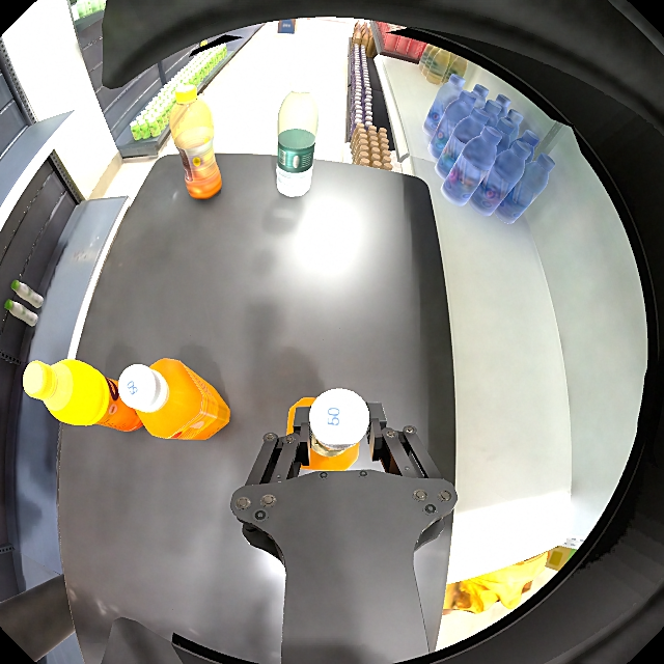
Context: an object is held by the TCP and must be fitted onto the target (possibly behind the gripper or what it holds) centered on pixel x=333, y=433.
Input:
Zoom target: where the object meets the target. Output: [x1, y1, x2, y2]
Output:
[300, 370, 410, 480]
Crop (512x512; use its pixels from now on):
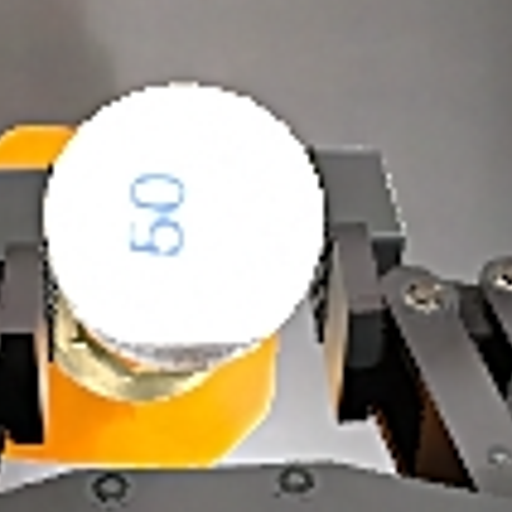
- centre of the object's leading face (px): (181, 244)
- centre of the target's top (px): (158, 293)
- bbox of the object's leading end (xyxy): [53, 121, 309, 370]
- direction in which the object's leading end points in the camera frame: [0.01, 0.44, 0.90]
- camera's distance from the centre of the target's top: 20.7 cm
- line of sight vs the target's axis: 9°
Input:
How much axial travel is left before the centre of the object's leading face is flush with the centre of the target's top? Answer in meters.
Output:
Hard to tell when looking along the axis: about 0.0090 to 0.0310 m. A side view would settle it.
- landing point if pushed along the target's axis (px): (152, 253)
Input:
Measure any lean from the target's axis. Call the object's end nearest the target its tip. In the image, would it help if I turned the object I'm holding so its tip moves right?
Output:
No
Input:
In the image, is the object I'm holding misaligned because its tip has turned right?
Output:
Yes
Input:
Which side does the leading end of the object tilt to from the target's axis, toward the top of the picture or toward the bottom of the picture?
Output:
down
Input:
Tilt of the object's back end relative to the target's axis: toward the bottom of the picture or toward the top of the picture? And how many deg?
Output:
6° up
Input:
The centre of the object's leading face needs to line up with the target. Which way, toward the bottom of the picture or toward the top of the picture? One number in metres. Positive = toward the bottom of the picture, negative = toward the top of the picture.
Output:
0.0057
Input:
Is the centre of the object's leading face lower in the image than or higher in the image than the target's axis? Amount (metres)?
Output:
0.0057 m higher
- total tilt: 10°
